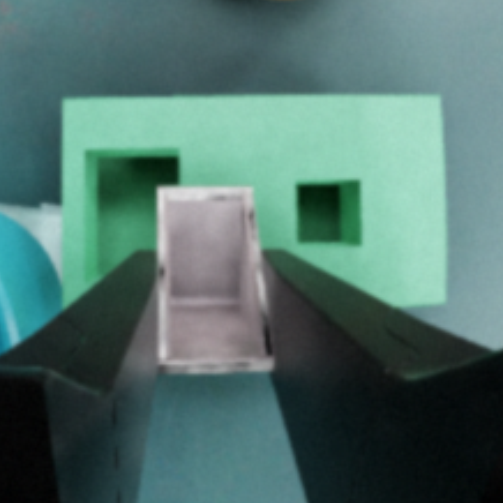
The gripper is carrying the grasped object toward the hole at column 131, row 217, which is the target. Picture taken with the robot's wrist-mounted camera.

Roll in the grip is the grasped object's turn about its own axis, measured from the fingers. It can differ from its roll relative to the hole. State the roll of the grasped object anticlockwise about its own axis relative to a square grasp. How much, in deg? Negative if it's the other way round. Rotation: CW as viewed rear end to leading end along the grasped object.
0.3

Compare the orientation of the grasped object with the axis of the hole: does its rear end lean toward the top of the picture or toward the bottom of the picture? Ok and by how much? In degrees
9.4 deg down

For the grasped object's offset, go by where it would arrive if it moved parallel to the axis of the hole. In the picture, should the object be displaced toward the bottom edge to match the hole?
No

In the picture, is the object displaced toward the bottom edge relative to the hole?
Yes

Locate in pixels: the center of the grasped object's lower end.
(203, 251)

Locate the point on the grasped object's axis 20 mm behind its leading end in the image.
(212, 278)

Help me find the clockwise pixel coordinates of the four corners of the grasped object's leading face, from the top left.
(156, 185), (249, 184), (247, 313), (157, 315)

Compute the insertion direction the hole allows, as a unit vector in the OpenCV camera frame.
[0.06, 0.12, 0.99]

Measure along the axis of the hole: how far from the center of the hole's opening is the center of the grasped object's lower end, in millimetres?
Hard to tell from nearly end-on: roughly 0 to 8 mm. A side view would settle it.

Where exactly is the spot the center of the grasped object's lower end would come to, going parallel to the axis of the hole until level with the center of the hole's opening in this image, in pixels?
(203, 250)

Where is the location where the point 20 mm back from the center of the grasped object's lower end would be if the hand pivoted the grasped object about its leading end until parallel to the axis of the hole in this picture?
(206, 259)
